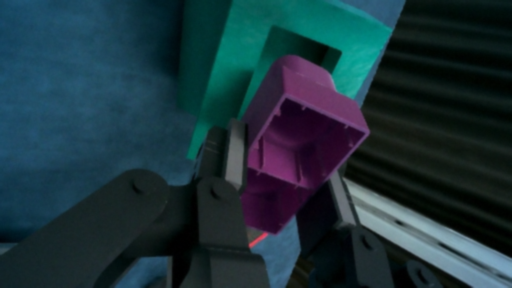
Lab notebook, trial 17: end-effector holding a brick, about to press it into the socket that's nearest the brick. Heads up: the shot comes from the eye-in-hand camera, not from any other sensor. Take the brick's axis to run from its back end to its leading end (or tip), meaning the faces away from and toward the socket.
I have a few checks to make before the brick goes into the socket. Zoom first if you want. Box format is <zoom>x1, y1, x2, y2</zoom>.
<zoom>140, 0, 410, 270</zoom>
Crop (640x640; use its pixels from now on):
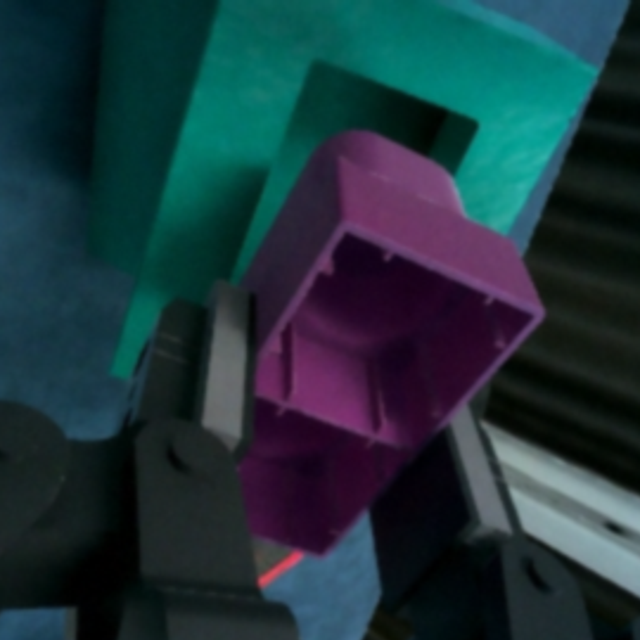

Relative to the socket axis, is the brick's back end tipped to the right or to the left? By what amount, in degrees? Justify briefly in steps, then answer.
Leading end at (322,279)
30 mm back along its center line: (328,387)
If it were straight, that would be at (329,367)
The difference has a component of 2.6 px to the left
At about 6.41 px/mm, that's 2.6 / 6.41 = 0.4 mm
Its back end leans asin(0.4 / 30) = 1° that way, so its leading end points to the right
Final answer: Left, 1°

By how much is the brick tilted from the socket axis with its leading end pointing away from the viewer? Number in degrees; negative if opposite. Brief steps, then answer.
Leading end at (322,279)
30 mm back along its center line: (328,387)
If it were straight, that would be at (329,367)
The difference has a component of 20.5 px away from the viewer
At about 5.29 px/mm, that's 20.5 / 5.29 = 3.9 mm
Its back end leans asin(3.9 / 30) = 7° that way, so its leading end points toward the viewer
Final answer: -7

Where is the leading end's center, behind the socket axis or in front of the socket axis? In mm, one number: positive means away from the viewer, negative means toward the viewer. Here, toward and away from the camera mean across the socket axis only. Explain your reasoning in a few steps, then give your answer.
Leading end at (322,279), socket at (331,243)
Gap along the axis ≈ 11.4 mm
Pushed straight in, it lands at (320,253)
Its miss has a component of 8.7 px away from the viewer
Scale that way ≈ 4.56 px/mm
Offset = 8.7 / 4.56 = 1.9 mm
Final answer: 1.9

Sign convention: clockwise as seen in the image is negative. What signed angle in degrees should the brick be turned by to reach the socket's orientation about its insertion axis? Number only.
6

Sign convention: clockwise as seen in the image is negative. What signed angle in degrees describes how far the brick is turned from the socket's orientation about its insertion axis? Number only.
-6
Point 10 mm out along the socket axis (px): (334,265)
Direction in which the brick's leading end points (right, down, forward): [0.02, -0.63, 0.78]
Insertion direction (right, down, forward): [0.02, -0.52, 0.85]
